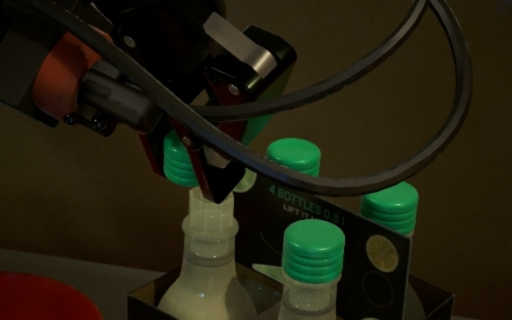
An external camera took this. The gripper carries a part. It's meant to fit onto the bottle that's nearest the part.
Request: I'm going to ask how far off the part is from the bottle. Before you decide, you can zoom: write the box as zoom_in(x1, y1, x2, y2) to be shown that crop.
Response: zoom_in(130, 130, 250, 250)
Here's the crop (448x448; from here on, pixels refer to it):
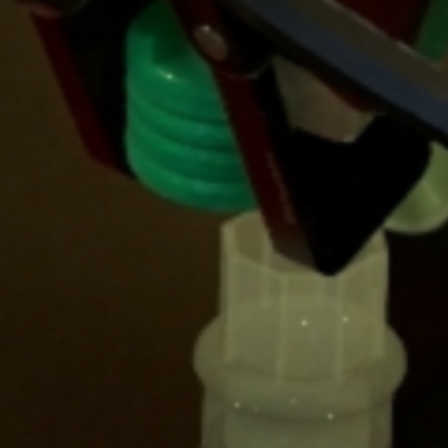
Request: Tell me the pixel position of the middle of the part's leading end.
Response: [235, 156]
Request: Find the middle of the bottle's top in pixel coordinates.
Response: [305, 239]
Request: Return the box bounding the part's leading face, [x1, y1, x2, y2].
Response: [126, 99, 344, 216]
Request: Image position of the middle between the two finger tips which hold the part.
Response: [257, 164]
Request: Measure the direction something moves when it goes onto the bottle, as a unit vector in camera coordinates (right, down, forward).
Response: [-0.05, 0.89, 0.46]
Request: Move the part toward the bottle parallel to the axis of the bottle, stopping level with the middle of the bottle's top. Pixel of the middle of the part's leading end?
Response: [233, 219]
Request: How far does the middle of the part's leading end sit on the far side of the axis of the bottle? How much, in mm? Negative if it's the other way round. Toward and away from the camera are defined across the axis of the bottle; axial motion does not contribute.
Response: +4.2
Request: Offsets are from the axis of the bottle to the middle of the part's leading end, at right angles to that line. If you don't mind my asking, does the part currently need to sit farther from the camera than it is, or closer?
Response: closer
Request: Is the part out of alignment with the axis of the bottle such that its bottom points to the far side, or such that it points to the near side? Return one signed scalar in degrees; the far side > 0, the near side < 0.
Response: +5
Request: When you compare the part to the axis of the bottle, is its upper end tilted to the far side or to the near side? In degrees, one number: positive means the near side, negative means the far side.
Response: +5
